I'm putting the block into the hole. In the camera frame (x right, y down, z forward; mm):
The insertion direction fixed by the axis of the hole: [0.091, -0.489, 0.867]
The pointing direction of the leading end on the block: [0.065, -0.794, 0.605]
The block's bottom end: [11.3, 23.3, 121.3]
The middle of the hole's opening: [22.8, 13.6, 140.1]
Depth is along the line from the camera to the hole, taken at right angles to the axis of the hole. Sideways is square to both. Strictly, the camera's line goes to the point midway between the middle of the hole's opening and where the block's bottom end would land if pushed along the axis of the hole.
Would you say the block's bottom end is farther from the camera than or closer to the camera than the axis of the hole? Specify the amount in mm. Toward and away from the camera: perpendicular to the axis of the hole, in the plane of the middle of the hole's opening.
1.7 mm closer
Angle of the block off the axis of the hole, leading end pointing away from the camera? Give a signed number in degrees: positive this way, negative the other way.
-23.2
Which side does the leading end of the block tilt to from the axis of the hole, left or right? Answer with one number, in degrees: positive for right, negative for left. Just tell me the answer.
+1.1
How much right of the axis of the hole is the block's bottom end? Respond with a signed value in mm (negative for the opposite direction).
-9.4
